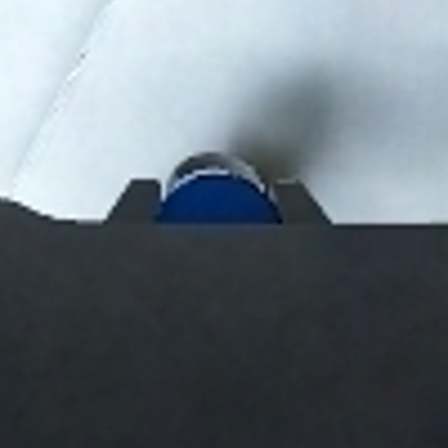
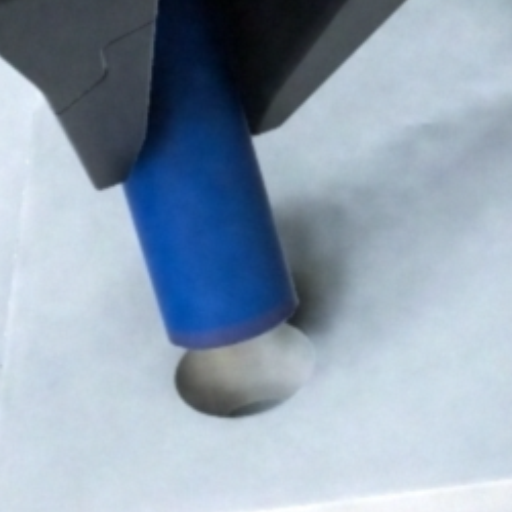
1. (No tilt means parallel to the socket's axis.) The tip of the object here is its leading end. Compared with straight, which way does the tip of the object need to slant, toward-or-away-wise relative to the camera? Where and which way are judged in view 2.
Away from the camera

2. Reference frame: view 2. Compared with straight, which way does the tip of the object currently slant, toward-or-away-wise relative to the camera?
Toward the camera
